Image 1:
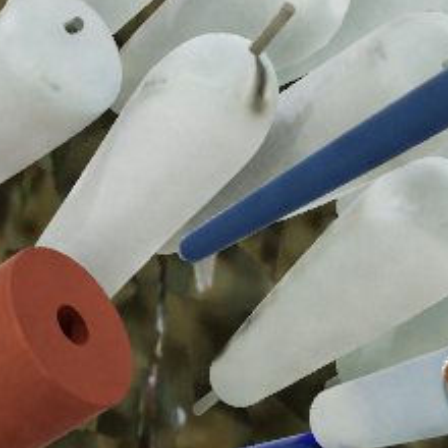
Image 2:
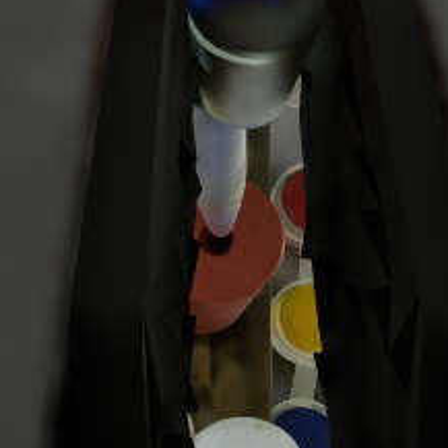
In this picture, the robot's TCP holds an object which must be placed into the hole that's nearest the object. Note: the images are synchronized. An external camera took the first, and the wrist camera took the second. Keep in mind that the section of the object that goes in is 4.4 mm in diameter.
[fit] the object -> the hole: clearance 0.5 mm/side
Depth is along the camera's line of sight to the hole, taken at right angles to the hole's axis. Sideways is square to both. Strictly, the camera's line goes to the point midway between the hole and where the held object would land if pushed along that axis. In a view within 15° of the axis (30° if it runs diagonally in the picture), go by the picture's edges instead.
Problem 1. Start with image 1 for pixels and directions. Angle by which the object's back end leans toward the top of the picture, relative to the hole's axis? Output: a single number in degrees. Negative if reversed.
-0.8
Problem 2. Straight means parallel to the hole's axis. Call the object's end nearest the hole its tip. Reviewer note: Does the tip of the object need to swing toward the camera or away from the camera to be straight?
The tip needs to swing 5.5° toward the camera.
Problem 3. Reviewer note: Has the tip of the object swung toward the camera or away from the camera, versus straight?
The tip has swung 5.5° away from the camera.
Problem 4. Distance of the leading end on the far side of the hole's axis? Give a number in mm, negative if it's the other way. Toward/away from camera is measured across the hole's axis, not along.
-2.5
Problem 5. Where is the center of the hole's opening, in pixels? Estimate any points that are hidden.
(72, 325)
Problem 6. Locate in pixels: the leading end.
(182, 254)
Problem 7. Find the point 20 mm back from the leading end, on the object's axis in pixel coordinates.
(315, 174)
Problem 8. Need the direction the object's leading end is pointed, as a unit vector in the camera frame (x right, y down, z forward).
[-0.70, 0.38, 0.61]
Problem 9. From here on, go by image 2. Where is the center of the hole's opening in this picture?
(215, 238)
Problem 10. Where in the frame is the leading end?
(220, 226)
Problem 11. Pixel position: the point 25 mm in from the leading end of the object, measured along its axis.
(220, 208)
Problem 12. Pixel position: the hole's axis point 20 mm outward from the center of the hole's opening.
(206, 237)
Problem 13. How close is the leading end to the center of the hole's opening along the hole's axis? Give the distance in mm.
18.6 mm
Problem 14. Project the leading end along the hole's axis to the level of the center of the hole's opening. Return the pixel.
(227, 228)
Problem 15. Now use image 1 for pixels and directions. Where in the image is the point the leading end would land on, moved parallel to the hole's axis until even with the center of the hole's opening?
(62, 329)
